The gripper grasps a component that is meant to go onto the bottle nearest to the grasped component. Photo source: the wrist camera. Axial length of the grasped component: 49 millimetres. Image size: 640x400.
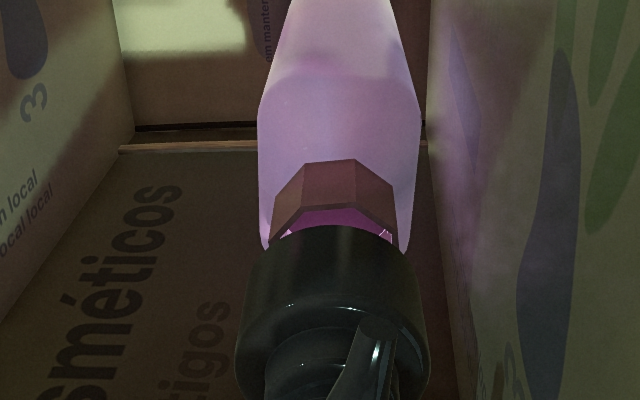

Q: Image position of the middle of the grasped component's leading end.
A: [332, 297]
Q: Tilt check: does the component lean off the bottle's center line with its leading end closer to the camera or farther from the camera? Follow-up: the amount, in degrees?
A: 0°
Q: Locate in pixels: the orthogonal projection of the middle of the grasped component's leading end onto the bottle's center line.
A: [334, 291]
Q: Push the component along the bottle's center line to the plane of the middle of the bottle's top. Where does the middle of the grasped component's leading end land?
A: [333, 265]
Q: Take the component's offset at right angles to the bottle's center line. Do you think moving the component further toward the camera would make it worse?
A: No
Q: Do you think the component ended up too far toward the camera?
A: No
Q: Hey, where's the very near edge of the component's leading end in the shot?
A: [333, 224]
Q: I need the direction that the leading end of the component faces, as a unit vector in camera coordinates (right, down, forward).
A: [0.02, -0.51, 0.86]
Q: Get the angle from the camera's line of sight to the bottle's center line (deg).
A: 35
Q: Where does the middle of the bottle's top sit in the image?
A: [335, 259]
